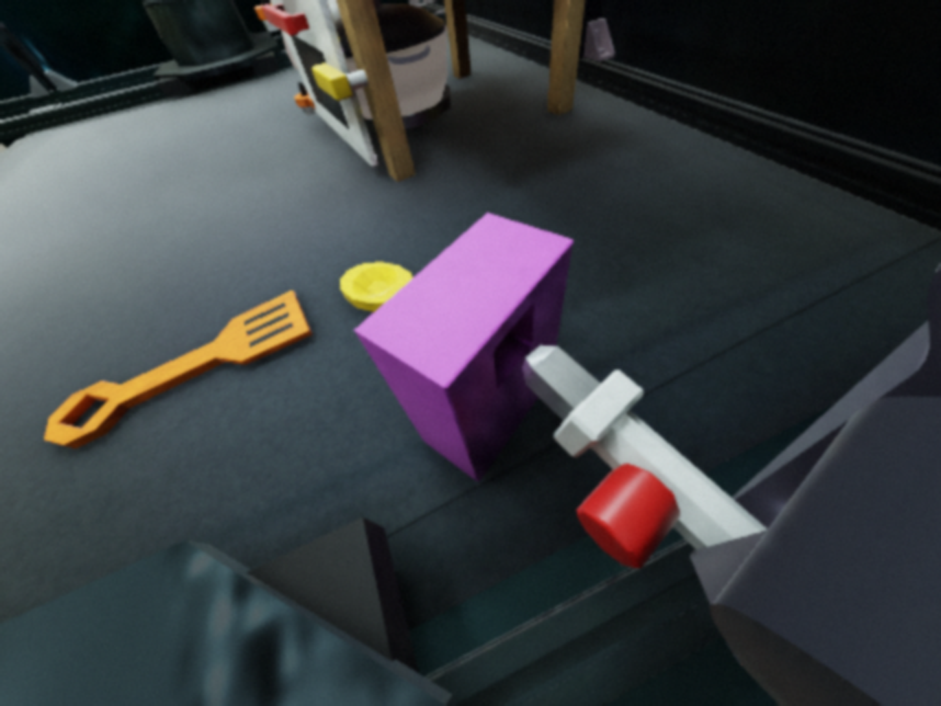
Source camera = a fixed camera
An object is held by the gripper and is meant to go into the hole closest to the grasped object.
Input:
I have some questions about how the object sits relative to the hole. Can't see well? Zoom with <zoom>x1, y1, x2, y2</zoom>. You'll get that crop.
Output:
<zoom>440, 180, 860, 600</zoom>
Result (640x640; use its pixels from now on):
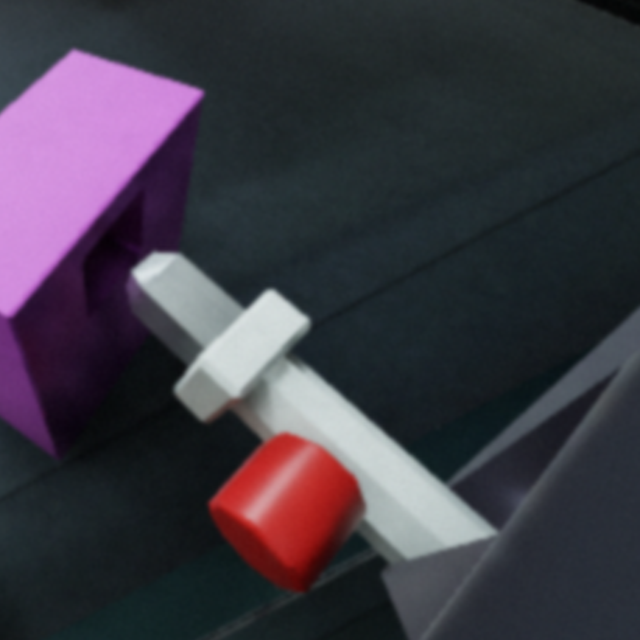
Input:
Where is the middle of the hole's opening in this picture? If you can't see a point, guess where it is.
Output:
(115, 255)
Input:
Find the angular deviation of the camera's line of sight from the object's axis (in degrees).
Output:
76
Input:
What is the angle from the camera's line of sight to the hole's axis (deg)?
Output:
71
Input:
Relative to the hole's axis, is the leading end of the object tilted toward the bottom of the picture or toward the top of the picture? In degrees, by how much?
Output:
15° up
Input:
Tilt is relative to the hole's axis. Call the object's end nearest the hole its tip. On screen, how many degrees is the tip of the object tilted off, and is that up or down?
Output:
15°, up
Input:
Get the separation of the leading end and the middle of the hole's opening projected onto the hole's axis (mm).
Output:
6
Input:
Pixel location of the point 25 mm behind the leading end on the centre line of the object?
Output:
(252, 373)
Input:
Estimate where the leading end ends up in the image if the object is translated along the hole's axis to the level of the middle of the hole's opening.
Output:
(110, 254)
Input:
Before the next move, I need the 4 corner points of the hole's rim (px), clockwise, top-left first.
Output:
(145, 184), (141, 251), (87, 320), (81, 260)
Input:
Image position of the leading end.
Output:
(139, 269)
